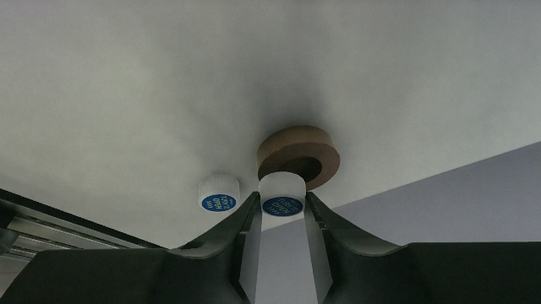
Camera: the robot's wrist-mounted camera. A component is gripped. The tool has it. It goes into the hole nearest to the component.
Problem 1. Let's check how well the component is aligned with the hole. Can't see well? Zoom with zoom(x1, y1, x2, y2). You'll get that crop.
zoom(220, 120, 360, 260)
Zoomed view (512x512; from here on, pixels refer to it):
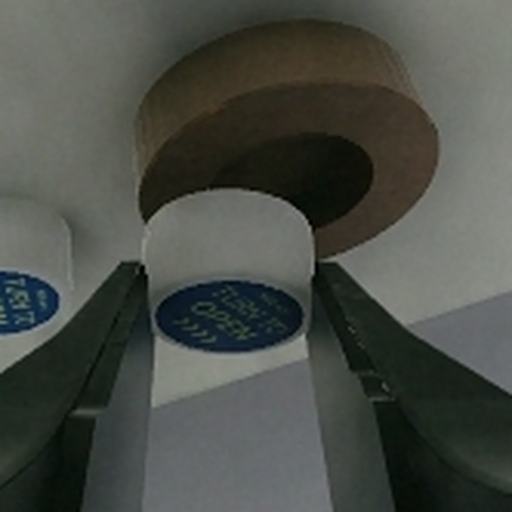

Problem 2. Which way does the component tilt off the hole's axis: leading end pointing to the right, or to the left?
right

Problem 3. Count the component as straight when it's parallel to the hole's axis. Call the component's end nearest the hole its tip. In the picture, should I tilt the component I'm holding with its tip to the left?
Yes
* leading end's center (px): (227, 238)
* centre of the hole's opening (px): (290, 189)
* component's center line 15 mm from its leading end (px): (229, 314)
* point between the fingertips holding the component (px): (226, 254)
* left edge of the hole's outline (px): (208, 208)
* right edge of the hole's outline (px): (373, 170)
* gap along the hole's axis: 6.7 mm
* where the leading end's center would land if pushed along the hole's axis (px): (221, 208)
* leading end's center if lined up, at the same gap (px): (298, 219)
